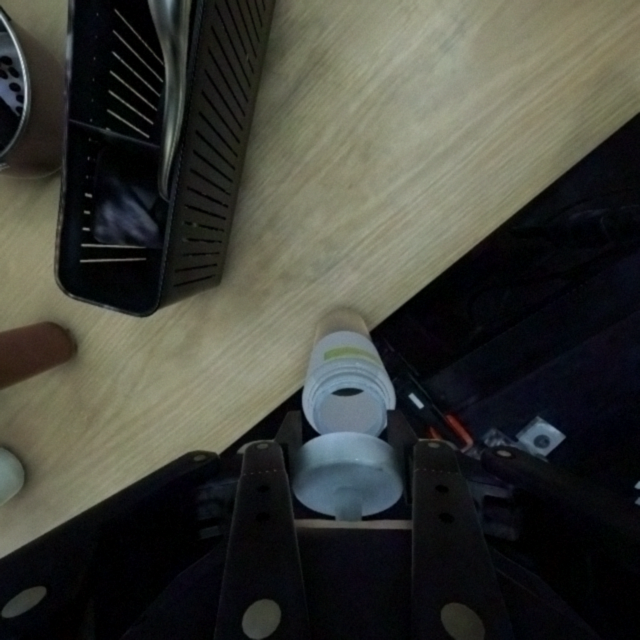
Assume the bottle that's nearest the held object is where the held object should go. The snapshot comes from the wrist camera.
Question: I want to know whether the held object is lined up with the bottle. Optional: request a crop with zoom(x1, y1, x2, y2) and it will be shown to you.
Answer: zoom(240, 330, 470, 560)
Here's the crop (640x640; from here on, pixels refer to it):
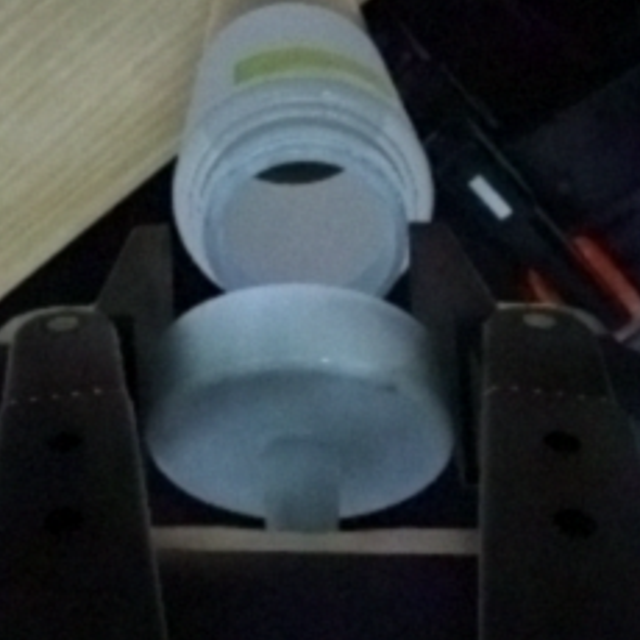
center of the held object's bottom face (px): (295, 371)
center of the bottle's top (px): (306, 243)
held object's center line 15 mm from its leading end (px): (300, 488)
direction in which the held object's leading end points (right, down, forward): [0.04, -0.54, 0.84]
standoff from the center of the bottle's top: 25.1 mm
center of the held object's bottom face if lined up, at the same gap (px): (316, 344)
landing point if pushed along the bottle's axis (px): (289, 266)
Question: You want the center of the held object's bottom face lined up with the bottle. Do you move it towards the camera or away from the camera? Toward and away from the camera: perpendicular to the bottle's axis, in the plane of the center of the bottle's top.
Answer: towards
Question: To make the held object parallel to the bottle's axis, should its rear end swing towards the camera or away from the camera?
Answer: towards
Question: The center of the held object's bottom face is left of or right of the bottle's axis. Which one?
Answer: left
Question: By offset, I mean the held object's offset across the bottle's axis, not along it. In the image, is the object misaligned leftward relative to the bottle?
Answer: Yes
